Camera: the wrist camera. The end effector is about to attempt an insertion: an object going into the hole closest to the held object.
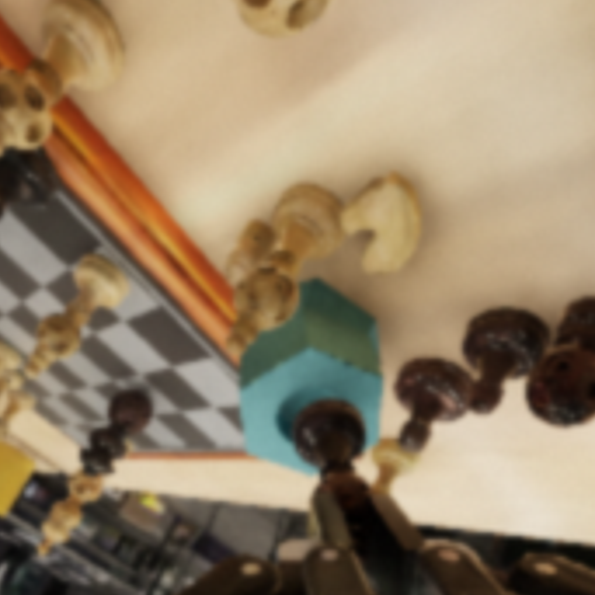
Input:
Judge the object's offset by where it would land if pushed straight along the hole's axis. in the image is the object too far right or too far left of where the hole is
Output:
too far right

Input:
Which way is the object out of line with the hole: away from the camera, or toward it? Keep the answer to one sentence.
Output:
It is out of line toward the camera.
